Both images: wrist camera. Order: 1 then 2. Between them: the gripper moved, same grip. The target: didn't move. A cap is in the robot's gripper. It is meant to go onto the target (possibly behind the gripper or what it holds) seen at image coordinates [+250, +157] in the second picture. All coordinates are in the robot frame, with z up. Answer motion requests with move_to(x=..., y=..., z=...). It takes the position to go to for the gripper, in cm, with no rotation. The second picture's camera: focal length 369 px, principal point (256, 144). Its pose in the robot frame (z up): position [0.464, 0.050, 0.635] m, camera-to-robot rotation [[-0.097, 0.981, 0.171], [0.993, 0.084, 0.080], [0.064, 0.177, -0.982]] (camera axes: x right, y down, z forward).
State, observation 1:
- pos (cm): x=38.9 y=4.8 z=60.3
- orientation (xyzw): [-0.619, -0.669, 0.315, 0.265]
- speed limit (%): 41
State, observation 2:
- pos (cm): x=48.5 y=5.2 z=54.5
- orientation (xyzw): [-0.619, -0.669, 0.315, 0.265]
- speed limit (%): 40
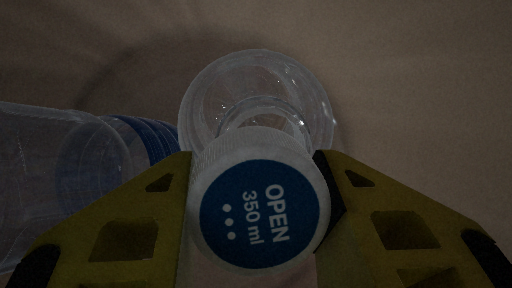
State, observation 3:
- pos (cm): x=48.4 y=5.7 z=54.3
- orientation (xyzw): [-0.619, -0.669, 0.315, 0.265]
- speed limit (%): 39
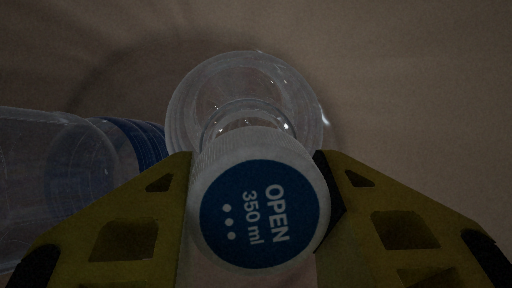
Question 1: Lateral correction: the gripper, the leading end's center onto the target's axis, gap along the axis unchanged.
move_to(x=48.0, y=5.6, z=54.3)
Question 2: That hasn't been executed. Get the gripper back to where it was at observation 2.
move_to(x=48.5, y=5.2, z=54.5)
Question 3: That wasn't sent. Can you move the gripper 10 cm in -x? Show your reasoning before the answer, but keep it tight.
Now at x=48.4 y=5.7 z=54.3
Move by x=-10.0 y=0.0 z=0.0
x: 48.4 - 10.0 = 38.4
y: 5.7 + 0.0 = 5.7
z: 54.3 + 0.0 = 54.3
Answer: move_to(x=38.4, y=5.7, z=54.3)
